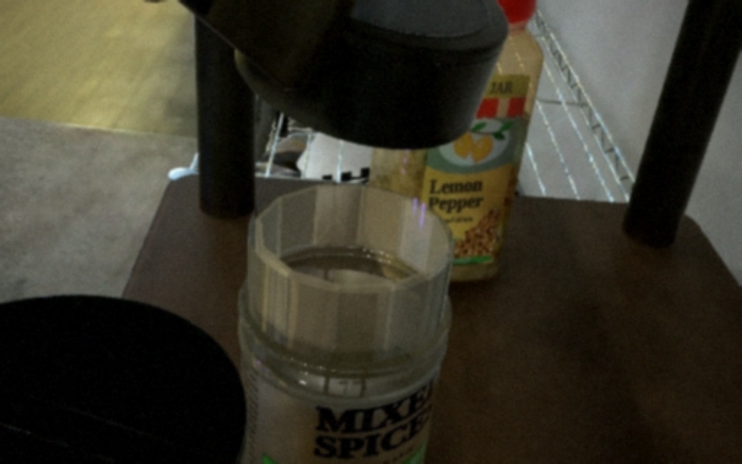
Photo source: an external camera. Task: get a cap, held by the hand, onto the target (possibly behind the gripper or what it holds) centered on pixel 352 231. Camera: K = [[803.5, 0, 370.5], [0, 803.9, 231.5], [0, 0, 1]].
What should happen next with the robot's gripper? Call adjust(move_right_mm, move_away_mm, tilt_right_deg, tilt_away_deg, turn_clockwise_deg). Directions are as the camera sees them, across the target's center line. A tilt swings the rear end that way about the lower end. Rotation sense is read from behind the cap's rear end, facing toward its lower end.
adjust(1.9, -0.2, -10, 6, 0)
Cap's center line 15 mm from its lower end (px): (376, 16)
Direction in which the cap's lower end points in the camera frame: [-0.27, 0.76, 0.60]
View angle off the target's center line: 58°
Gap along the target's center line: 39.4 mm
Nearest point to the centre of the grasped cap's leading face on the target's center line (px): (366, 79)
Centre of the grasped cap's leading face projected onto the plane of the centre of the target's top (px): (344, 230)
